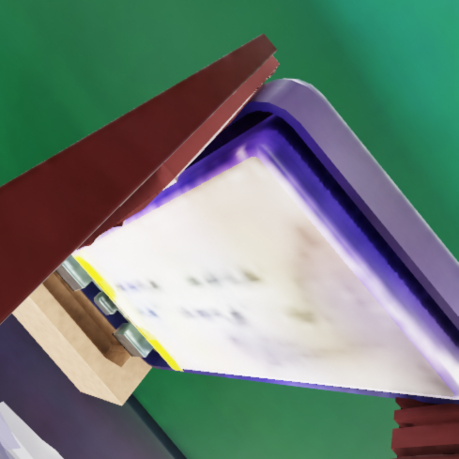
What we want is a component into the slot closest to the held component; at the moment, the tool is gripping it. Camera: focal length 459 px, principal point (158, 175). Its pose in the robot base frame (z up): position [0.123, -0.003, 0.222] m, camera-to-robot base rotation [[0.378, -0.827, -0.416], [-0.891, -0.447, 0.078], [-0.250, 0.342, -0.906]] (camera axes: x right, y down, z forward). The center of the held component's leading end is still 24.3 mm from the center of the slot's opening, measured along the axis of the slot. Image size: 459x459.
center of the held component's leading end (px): (102, 302)
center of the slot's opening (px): (81, 304)
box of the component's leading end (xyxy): [44, 239, 158, 366]
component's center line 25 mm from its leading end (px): (126, 297)
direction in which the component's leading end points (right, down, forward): [-0.44, 0.30, 0.84]
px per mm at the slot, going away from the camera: 2.1
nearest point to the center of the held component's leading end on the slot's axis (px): (103, 302)
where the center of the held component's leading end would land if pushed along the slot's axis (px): (80, 304)
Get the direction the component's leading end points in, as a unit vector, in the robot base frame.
[-0.77, 0.33, -0.55]
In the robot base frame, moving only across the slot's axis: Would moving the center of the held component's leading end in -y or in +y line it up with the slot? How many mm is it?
0.4 mm -y
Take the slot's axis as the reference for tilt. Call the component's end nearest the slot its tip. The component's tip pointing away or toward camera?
away
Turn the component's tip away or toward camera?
toward
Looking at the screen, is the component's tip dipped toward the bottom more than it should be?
Yes
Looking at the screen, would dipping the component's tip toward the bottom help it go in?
No
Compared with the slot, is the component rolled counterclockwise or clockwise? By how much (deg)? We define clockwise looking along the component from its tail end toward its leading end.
0.4° counterclockwise
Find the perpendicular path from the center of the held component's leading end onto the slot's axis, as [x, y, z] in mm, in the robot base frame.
[-0.1, -0.4, -0.2]
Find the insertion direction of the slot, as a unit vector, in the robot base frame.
[-0.75, 0.40, -0.53]
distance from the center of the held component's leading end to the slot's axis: 0.4 mm
